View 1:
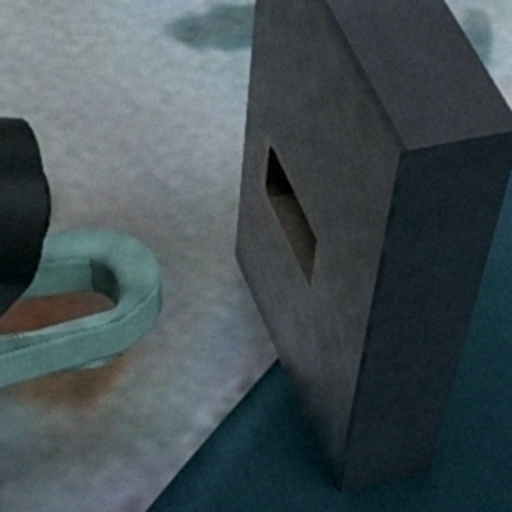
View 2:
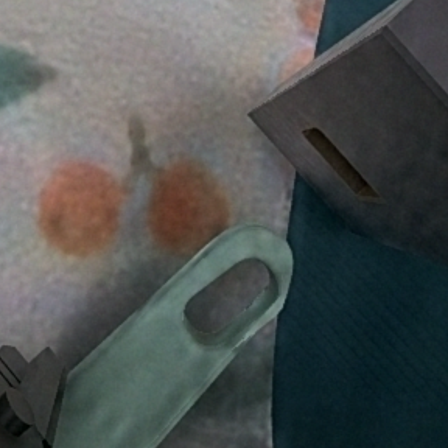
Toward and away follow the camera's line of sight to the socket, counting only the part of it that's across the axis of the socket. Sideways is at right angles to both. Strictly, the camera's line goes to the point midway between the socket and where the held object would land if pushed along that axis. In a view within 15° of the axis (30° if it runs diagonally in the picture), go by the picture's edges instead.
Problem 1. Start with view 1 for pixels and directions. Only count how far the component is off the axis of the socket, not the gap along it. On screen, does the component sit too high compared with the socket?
No
